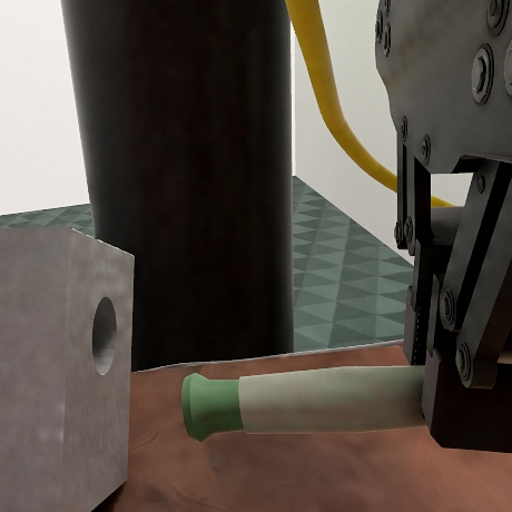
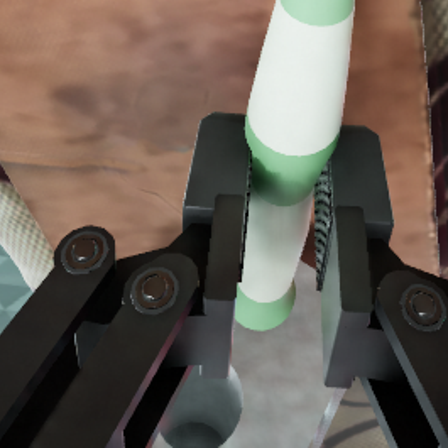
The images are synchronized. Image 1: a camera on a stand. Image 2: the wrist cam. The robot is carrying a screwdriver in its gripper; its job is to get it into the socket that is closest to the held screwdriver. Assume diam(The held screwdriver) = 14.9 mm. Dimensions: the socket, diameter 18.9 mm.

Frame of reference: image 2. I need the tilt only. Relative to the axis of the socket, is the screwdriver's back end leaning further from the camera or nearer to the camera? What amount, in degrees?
nearer, 9 degrees
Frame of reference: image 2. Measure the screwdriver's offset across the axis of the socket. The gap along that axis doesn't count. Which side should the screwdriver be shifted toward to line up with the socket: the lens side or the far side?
the lens side
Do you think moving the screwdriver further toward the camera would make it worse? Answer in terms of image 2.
No
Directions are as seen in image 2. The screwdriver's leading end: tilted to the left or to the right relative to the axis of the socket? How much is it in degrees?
right, 1 degree
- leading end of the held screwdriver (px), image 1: (189, 407)
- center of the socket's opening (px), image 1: (105, 335)
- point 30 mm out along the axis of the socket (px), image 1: (230, 341)
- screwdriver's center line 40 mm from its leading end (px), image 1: (387, 397)
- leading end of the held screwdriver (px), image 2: (260, 294)
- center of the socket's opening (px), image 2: (199, 400)
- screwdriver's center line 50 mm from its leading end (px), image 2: (283, 174)
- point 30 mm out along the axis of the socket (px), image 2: (208, 325)
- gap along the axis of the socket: 22 mm
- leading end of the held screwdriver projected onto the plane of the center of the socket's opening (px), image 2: (250, 347)
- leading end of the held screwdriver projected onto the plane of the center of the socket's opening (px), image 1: (98, 399)
